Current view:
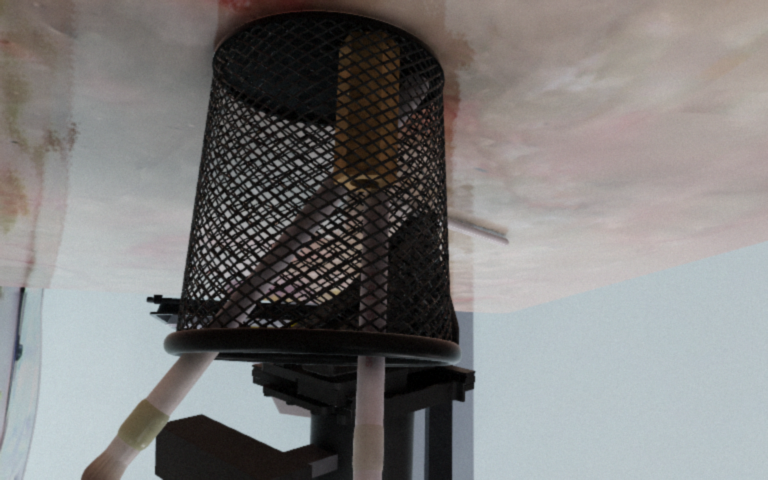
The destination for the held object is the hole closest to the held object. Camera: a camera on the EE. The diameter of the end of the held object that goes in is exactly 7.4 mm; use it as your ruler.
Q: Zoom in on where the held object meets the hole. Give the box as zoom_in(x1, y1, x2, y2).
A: zoom_in(320, 170, 450, 300)
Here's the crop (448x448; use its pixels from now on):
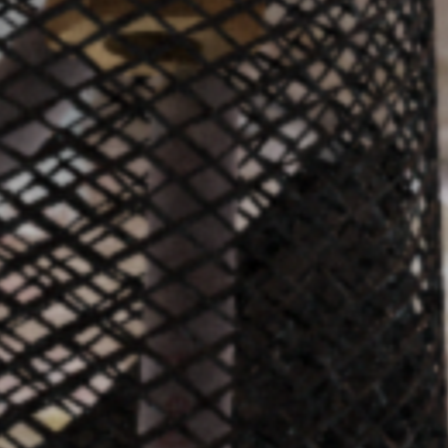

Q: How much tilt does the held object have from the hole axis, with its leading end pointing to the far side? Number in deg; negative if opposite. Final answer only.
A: 12

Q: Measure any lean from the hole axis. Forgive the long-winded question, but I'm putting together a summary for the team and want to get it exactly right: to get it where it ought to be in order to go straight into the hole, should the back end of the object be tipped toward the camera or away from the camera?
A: Away

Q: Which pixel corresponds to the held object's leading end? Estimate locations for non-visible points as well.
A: (196, 70)

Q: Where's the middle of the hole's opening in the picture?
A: (153, 46)

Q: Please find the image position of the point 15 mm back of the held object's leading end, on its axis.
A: (191, 228)

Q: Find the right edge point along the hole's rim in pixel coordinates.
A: (204, 48)

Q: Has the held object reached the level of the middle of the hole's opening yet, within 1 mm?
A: Yes

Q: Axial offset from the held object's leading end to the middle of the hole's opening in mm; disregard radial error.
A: 0.8 mm

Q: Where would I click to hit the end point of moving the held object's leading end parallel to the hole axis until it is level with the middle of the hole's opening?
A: (197, 60)

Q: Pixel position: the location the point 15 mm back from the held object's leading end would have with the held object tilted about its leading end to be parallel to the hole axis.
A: (191, 240)
